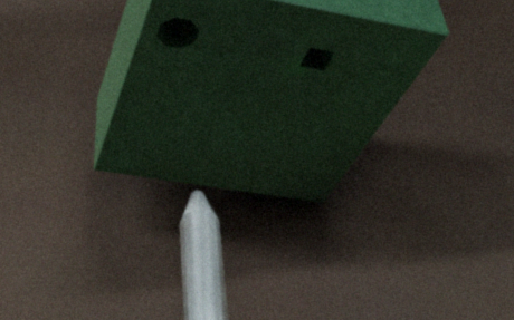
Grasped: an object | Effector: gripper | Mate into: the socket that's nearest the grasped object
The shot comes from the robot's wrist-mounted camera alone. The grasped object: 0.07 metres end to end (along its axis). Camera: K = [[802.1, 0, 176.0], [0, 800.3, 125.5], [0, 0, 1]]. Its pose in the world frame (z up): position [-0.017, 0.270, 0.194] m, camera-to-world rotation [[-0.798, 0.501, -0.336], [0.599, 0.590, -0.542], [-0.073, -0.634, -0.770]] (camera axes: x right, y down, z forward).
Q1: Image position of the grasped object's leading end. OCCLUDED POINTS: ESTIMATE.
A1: (197, 193)
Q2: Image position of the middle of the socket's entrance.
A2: (177, 33)
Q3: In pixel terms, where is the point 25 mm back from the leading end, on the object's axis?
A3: (205, 305)
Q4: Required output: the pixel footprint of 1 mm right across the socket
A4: 4.5
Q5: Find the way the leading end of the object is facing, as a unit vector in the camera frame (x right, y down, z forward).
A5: [-0.04, -0.72, 0.69]
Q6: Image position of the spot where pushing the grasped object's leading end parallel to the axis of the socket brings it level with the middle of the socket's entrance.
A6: (190, 51)
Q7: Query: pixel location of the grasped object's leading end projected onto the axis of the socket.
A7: (183, 175)
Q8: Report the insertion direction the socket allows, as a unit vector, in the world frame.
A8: [-0.58, -0.81, 0.00]
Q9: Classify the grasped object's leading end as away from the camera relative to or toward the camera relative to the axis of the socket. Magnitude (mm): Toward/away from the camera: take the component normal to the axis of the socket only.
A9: Away, 6.0 mm
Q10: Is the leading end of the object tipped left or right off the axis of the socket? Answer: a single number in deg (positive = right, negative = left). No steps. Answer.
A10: -1
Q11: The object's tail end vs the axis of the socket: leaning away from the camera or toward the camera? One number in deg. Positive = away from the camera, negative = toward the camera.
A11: -4
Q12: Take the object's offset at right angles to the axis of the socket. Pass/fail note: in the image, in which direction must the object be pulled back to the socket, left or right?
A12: Left
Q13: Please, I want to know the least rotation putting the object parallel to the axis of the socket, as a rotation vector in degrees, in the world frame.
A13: [-3, 2, -1]
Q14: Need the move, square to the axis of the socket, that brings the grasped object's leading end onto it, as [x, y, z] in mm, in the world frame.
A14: [1.9, -1.4, 6.0]
